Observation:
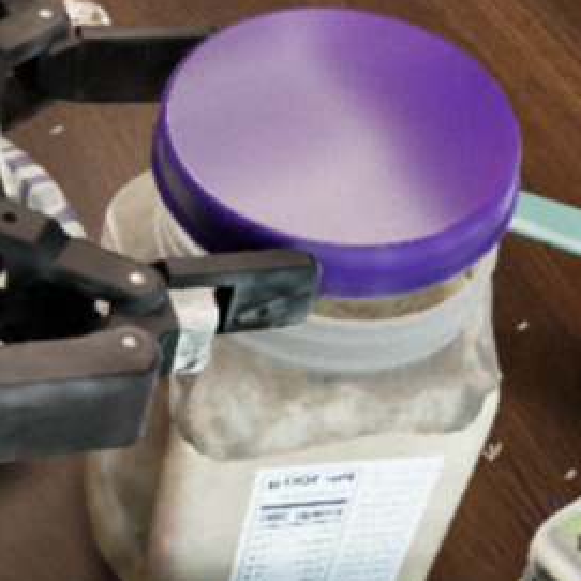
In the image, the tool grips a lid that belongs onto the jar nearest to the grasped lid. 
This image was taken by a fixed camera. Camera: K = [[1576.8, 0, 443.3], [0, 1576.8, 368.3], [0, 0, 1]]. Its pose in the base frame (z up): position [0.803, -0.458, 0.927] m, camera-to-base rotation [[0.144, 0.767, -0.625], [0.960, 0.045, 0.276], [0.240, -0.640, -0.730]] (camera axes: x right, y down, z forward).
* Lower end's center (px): (337, 161)
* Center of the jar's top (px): (334, 199)
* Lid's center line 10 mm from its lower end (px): (341, 133)
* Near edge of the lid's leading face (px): (303, 294)
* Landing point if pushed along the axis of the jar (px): (332, 184)
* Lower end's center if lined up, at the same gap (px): (340, 177)
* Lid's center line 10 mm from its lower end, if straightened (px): (345, 132)
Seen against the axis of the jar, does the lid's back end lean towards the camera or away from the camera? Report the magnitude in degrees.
2° towards
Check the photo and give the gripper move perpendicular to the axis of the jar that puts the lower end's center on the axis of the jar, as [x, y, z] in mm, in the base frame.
[5.8, 0.2, 0.0]
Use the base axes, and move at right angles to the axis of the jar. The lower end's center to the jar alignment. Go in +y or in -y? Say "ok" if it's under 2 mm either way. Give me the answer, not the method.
ok
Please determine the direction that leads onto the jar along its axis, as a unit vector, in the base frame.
[0.00, 0.00, -1.00]
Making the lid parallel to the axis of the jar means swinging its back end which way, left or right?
Right
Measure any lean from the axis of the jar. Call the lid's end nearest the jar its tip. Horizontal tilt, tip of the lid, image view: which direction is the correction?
Left
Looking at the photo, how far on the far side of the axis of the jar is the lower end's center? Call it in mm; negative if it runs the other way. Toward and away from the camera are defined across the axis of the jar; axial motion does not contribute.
5.5
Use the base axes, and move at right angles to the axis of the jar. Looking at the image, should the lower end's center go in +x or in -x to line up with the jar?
+x
